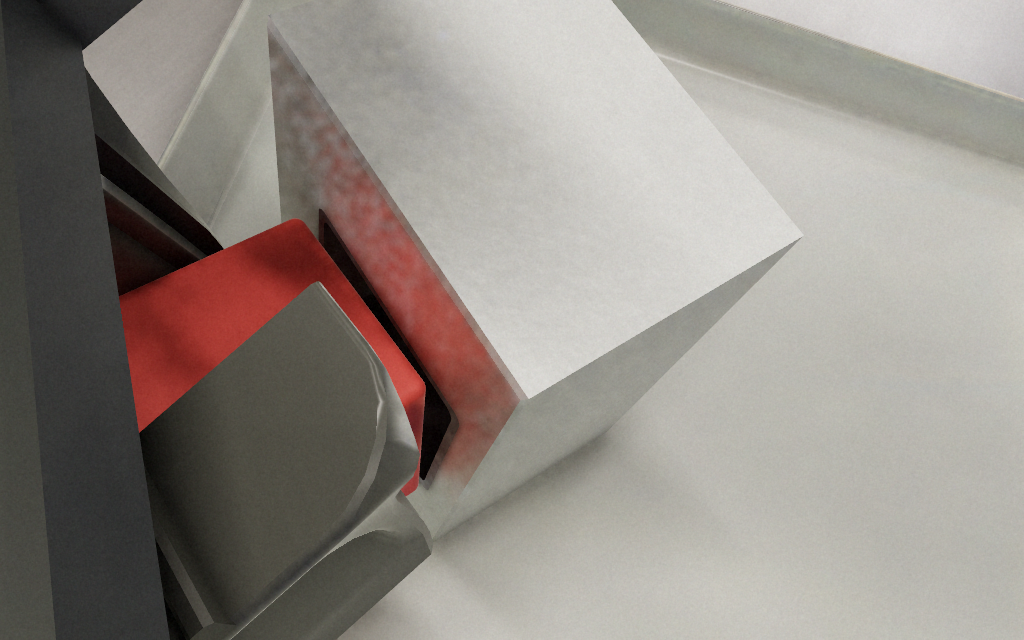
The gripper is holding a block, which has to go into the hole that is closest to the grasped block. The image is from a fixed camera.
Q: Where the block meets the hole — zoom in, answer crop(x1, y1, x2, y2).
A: crop(140, 30, 720, 610)
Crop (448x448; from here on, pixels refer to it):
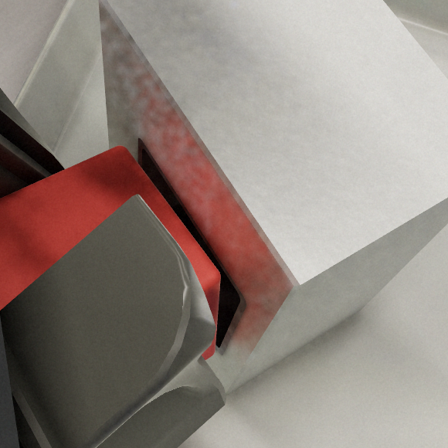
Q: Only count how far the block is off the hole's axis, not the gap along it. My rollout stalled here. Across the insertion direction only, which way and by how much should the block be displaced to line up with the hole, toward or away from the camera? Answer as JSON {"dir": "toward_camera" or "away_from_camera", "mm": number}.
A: {"dir": "away_from_camera", "mm": 3.7}
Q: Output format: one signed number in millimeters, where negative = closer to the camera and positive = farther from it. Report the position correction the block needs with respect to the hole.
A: 3.7
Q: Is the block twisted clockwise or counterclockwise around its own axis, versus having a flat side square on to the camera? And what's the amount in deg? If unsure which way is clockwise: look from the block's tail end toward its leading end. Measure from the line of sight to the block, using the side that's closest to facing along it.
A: counterclockwise, 27°
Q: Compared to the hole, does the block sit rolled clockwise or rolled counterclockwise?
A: counterclockwise
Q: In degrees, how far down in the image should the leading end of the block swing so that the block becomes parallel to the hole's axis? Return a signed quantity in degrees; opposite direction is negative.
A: +1
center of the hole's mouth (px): (183, 256)
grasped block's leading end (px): (173, 253)
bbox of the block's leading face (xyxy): [123, 139, 224, 354]
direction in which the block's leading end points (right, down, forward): [0.80, -0.45, 0.40]
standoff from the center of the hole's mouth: 2.6 mm
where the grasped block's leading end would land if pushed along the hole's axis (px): (184, 248)
